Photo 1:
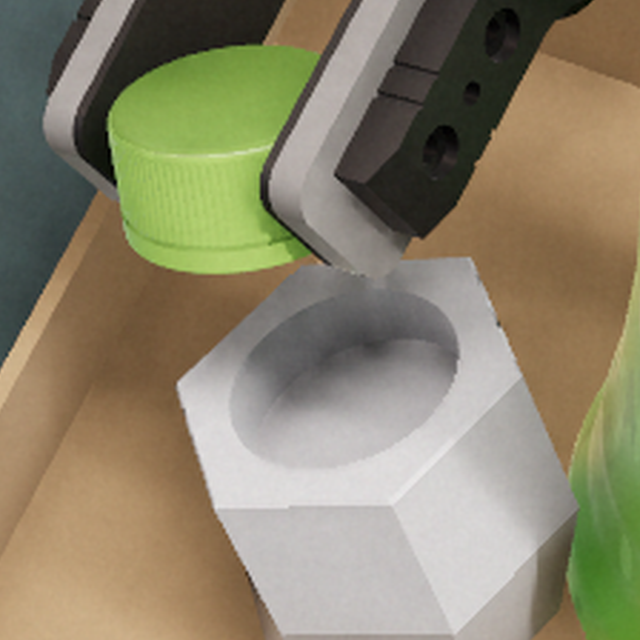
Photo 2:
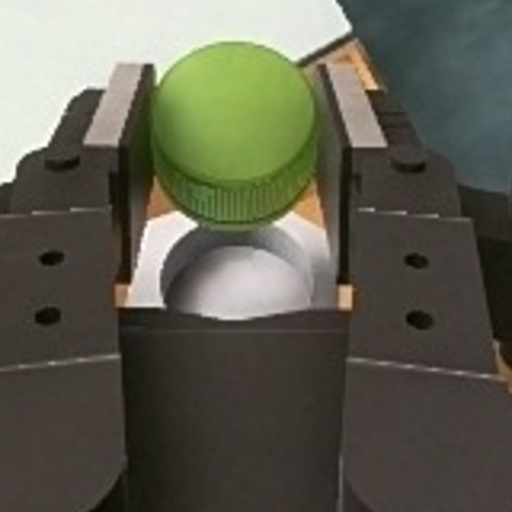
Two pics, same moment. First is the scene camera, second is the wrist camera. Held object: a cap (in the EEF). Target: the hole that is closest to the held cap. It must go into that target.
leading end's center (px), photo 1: [248, 211]
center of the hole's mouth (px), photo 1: [343, 377]
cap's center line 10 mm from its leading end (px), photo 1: [235, 139]
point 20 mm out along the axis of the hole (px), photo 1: [291, 269]
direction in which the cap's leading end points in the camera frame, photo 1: [0.14, 0.86, 0.49]
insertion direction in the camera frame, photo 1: [0.32, 0.68, 0.66]
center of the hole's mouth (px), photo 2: [236, 276]
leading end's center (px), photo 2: [234, 153]
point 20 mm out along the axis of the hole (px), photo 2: [235, 206]
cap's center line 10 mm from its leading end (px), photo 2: [234, 125]
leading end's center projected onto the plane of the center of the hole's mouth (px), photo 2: [237, 268]
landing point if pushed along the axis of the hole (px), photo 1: [333, 387]
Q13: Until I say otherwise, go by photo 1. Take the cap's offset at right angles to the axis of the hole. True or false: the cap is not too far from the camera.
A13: True
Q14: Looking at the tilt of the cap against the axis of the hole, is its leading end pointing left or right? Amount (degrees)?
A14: 14° left
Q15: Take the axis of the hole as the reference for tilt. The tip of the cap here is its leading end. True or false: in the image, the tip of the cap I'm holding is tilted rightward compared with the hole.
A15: False
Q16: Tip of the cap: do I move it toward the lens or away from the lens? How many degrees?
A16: Away from the lens, 10°
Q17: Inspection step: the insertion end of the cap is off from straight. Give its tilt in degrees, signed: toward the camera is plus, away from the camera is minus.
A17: 10°
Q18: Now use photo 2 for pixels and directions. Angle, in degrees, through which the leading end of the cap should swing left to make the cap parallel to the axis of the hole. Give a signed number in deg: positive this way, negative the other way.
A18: 0
